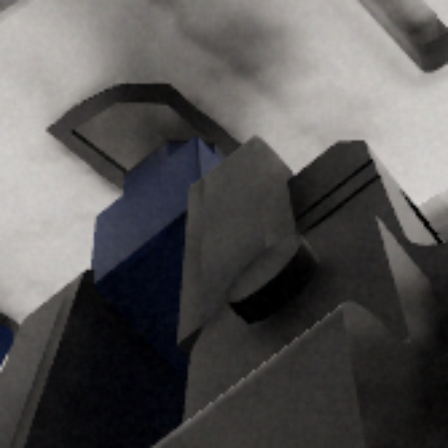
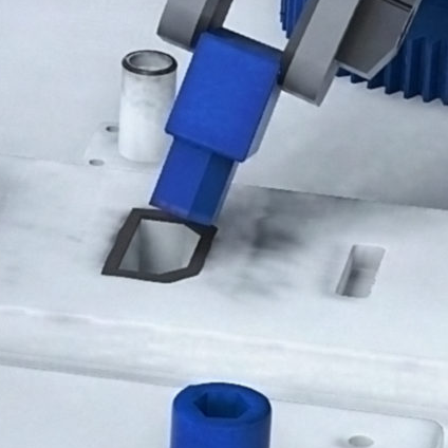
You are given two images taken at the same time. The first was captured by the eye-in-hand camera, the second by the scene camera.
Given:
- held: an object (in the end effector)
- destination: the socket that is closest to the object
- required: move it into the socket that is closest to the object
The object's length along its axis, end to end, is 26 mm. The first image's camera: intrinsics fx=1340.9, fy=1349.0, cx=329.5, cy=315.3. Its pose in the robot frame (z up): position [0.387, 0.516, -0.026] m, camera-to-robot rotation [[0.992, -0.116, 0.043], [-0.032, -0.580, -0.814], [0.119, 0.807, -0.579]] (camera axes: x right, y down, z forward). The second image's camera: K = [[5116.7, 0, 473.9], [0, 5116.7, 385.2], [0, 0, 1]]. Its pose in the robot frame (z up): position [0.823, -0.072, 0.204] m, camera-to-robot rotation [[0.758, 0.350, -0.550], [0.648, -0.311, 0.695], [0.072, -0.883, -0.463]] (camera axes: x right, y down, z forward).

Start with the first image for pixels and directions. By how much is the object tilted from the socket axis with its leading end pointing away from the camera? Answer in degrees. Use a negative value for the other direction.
26.1
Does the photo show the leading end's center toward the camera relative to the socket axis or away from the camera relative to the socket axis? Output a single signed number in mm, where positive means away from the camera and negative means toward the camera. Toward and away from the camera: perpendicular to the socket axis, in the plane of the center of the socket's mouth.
0
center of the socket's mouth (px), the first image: (167, 157)
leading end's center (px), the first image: (216, 210)
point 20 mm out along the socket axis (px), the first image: (177, 315)
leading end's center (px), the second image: (184, 211)
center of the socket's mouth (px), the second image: (161, 245)
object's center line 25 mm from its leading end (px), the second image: (247, 47)
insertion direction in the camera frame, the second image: [-0.07, 0.88, 0.46]
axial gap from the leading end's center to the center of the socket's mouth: 7 mm
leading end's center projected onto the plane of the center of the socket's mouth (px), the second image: (182, 257)
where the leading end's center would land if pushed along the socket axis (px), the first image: (211, 155)
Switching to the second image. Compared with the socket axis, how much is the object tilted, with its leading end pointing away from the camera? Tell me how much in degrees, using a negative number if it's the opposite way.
-19.1
